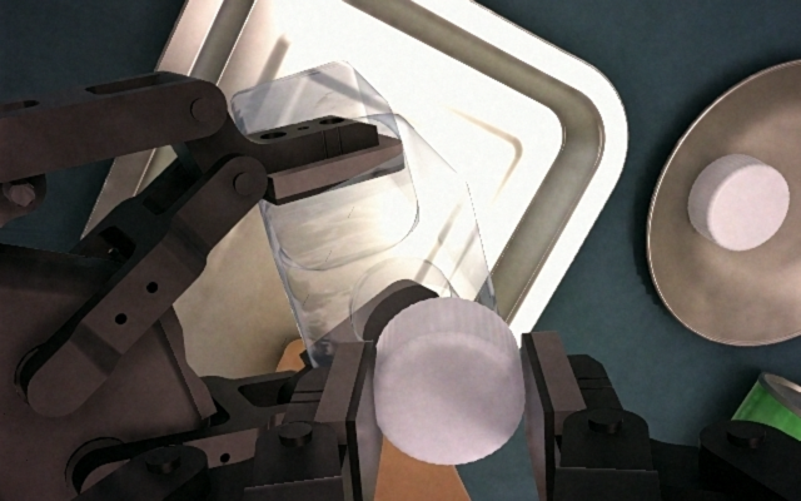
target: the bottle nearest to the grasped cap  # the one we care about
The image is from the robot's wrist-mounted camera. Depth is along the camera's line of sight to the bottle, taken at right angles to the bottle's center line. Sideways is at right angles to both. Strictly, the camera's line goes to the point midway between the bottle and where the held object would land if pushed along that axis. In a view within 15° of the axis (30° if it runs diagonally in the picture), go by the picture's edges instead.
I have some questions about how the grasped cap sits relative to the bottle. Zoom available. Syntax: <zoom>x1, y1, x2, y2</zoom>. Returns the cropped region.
<zoom>240, 180, 530, 470</zoom>
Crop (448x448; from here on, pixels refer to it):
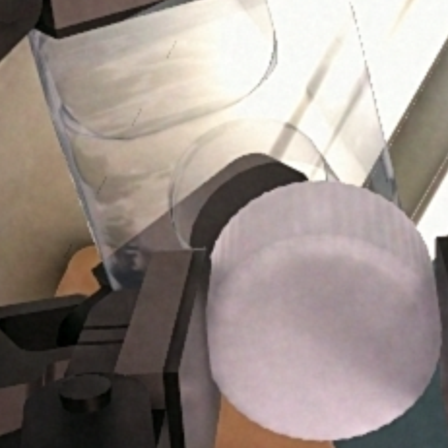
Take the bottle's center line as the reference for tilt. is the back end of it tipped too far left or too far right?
left
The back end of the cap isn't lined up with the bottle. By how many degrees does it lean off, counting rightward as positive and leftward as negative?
-14°
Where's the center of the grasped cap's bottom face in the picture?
(320, 280)
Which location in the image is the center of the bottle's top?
(247, 192)
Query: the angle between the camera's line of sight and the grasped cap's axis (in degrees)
30°
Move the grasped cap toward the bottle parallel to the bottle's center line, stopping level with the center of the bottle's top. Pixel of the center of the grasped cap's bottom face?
(268, 191)
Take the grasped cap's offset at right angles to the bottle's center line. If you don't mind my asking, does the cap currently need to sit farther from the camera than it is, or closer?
closer
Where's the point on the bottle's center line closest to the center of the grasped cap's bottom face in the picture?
(296, 282)
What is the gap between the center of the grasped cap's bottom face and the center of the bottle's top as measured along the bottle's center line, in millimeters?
27.0 mm
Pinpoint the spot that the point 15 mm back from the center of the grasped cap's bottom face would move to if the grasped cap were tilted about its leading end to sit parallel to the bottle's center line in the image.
(355, 341)
